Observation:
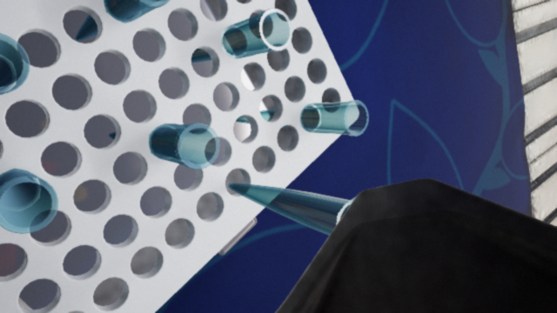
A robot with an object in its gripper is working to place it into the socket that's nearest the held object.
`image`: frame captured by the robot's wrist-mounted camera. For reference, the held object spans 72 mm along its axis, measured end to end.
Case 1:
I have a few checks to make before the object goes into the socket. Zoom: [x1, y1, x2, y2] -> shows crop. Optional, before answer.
[150, 110, 290, 250]
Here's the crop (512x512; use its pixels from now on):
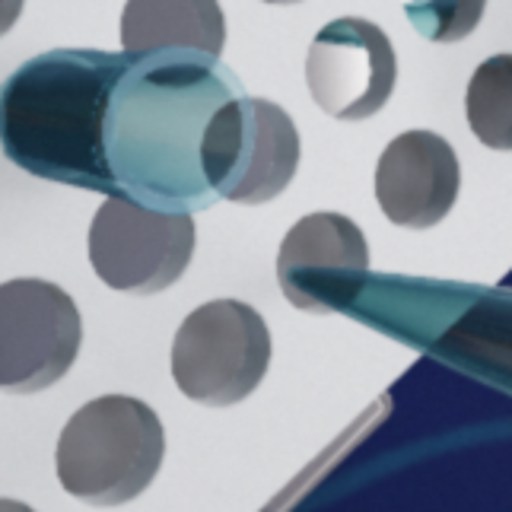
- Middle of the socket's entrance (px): (323, 263)
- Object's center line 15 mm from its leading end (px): (387, 302)
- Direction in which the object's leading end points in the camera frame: [-0.50, -0.06, 0.86]
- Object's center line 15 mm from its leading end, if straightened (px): (405, 300)
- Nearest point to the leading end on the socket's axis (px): (325, 263)
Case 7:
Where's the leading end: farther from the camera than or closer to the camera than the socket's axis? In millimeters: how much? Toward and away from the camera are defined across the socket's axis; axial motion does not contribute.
2.3 mm closer
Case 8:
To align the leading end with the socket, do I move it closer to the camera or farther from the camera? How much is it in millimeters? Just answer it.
2.3 mm farther
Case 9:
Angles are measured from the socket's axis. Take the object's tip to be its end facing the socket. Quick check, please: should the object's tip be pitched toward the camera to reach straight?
Yes
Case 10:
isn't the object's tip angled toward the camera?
no
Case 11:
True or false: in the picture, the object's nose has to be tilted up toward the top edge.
False
